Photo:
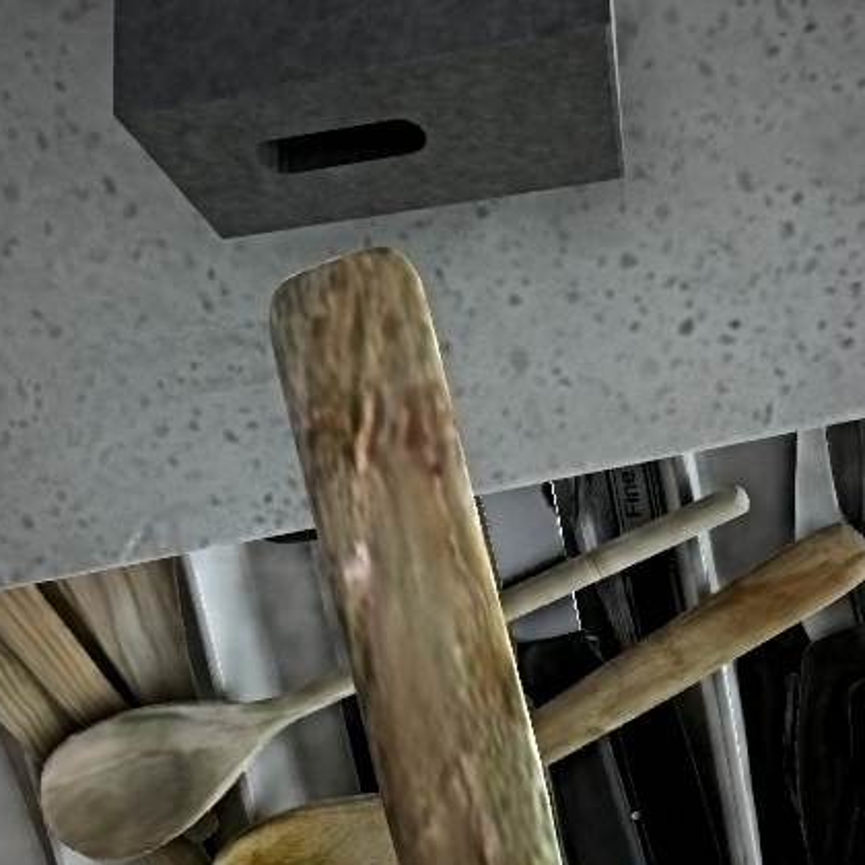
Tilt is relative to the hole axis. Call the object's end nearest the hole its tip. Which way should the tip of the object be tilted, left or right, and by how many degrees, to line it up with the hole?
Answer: Right, 12.2 degrees

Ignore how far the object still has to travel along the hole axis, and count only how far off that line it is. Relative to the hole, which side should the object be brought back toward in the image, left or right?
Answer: Right

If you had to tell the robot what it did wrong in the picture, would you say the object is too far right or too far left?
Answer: I'd say it's too far left.

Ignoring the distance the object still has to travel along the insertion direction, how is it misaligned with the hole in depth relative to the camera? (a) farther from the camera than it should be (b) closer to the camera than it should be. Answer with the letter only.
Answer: b

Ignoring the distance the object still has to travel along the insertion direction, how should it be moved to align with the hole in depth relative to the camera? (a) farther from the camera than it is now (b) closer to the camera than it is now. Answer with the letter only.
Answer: a
